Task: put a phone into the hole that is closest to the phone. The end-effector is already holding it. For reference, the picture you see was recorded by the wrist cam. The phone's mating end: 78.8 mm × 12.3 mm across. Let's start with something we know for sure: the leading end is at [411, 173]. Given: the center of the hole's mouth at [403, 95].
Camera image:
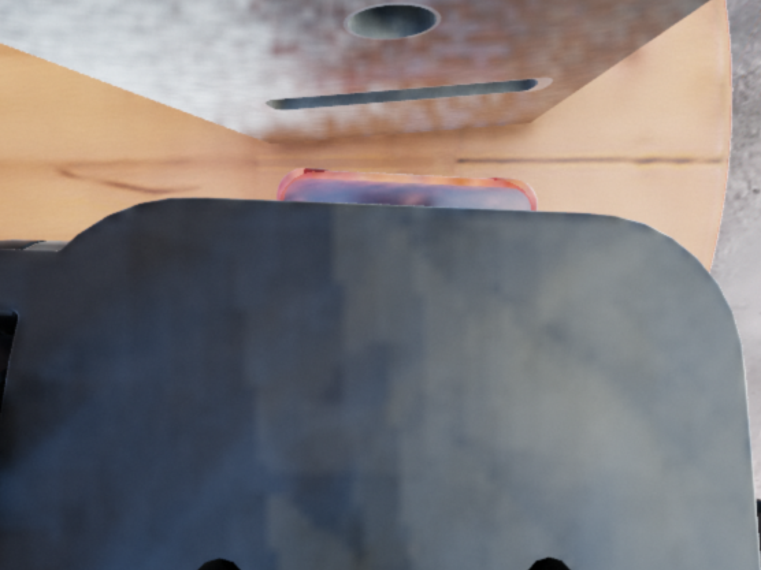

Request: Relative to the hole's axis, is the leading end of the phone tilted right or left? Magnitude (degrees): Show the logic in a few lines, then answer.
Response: Leading end at [411, 173]
10 mm back along its center line: [409, 206]
If it were straight, that would be at [413, 206]
The difference has a component of 4.2 px left
At about 3.26 px/mm, that's 4.2 / 3.26 = 1.3 mm
Its rear end leans asin(1.3 / 10) = 7° that way, so its leading end points right
=> right, 7°
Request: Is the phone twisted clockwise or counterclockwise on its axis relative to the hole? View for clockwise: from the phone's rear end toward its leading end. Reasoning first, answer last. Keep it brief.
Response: Across its leading end, its midline runs from [292, 167] to [525, 179]
Matched to the hole, that would run from [293, 167] to [526, 179]
So it's rolled about 2° clockwise
=> clockwise
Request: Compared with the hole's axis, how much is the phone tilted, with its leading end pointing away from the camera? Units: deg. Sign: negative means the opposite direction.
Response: 2
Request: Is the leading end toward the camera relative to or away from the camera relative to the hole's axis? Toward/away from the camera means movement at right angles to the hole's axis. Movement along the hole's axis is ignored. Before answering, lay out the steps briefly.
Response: Leading end at [411, 173], hole at [403, 95]
Gap along the axis ≈ 24.0 mm
Pushed straight in, it lands at [404, 91]
Its miss has a component of 3.7 px toward the camera
Scale that way ≈ 0.74 px/mm
Offset = 3.7 / 0.74 = 5.0 mm
=> toward
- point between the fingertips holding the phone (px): [394, 442]
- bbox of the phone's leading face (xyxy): [291, 166, 525, 180]
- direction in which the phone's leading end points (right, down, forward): [0.05, -0.99, -0.11]
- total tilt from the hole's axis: 8°
